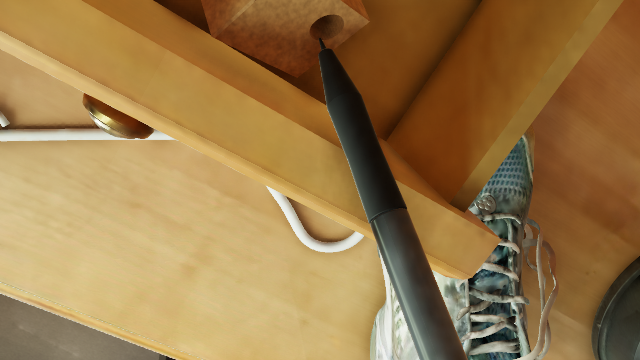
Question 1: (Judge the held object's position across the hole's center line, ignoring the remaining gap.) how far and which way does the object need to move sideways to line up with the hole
3 mm right

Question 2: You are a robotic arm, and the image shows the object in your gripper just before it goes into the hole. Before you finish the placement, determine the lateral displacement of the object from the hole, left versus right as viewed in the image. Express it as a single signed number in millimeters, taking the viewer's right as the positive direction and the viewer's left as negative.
-3 mm

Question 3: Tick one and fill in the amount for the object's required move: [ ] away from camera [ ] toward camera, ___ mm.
Away from camera, 2 mm

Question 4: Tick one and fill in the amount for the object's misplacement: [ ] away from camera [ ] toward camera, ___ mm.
Toward camera, 2 mm

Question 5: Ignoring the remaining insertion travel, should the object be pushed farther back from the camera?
Yes.
